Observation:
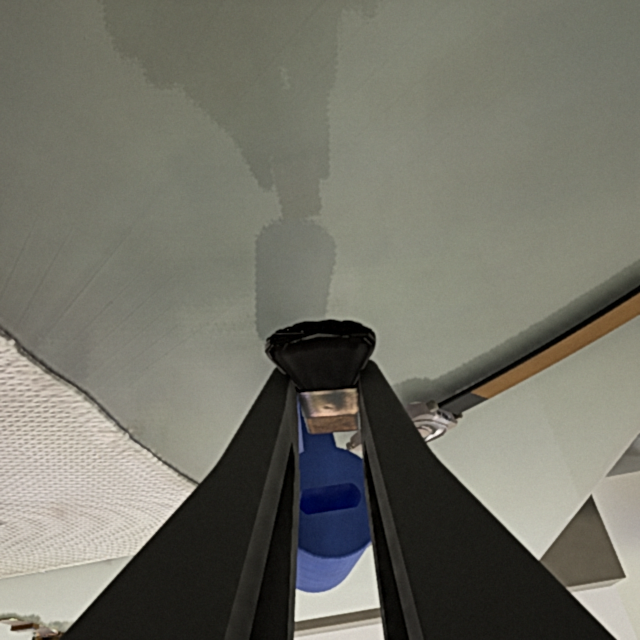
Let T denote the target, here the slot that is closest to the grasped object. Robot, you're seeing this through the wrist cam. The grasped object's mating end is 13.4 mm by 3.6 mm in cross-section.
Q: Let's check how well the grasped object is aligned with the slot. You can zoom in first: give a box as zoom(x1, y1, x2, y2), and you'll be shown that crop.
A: zoom(210, 270, 480, 540)
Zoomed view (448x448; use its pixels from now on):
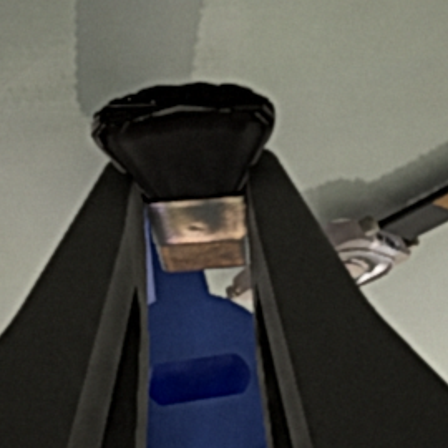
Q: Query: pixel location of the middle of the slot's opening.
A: (198, 378)
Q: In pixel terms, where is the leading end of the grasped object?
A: (205, 261)
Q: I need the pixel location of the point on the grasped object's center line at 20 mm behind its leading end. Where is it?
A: (194, 193)
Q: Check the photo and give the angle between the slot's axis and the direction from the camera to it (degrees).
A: 18.6
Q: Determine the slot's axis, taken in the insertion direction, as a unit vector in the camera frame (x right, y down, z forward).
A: [-0.09, 0.59, 0.80]
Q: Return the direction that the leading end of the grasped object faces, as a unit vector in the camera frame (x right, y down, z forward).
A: [0.09, 0.57, 0.82]
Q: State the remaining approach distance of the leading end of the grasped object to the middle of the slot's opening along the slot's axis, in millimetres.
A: 22.6 mm
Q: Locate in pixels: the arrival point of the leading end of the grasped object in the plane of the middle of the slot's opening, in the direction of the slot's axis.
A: (189, 321)
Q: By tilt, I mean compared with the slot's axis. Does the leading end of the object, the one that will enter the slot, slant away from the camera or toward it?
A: away
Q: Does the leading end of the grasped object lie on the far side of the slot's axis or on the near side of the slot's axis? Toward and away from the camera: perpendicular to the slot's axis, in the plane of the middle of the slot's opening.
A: Far side
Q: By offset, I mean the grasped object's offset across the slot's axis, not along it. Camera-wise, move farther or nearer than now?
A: Nearer
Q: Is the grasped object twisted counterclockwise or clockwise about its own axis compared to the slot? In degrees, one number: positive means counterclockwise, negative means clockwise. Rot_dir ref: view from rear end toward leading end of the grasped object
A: -7.6
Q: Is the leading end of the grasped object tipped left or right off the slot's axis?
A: Right
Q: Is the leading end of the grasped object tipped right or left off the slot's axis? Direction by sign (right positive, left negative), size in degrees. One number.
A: 9.7
